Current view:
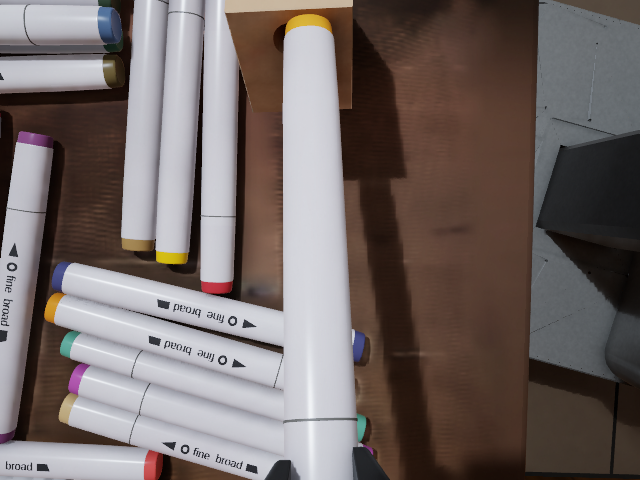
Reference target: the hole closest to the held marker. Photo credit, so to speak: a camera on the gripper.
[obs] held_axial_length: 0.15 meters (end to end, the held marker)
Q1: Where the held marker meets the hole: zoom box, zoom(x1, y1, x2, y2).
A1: zoom(230, 0, 470, 240)
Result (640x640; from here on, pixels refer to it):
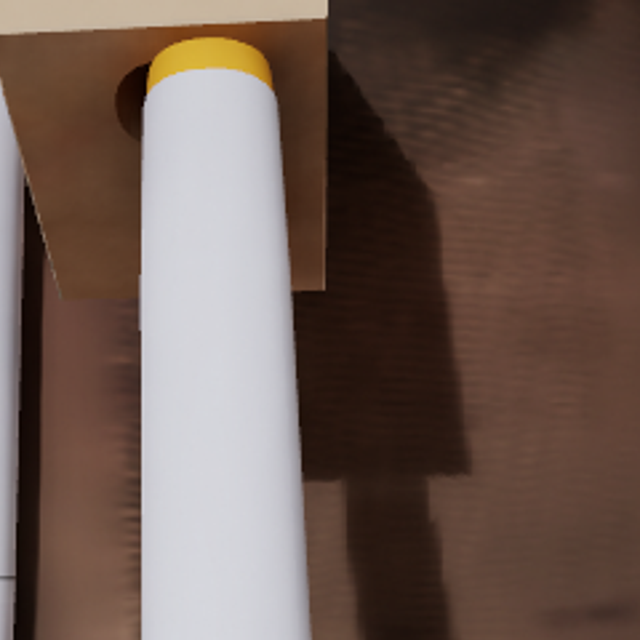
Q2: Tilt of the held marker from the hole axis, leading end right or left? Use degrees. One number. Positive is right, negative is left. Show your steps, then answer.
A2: Leading end at [209, 76]
50 mm back along its center line: [219, 451]
If it were straight, that would be at [209, 450]
The difference has a component of 10.3 px right
At about 9.88 px/mm, that's 10.3 / 9.88 = 1.0 mm
Its rear end leans asin(1.0 / 50) = 1° that way, so its leading end points left
Final answer: -1
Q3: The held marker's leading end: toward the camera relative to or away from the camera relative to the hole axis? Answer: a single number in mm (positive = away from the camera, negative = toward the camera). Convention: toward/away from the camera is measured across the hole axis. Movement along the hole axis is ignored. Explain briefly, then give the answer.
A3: Leading end at [209, 76], hole at [186, 106]
Gap along the axis ≈ 0.7 mm
Pushed straight in, it lands at [209, 72]
Its miss has a component of 35.1 px toward the camera
Scale that way ≈ 6.53 px/mm
Offset = 35.1 / 6.53 = 5.4 mm
Final answer: -5.4
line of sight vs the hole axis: 45°
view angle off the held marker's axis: 44°
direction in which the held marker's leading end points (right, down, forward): [-0.03, -0.92, 0.39]
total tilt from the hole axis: 1°
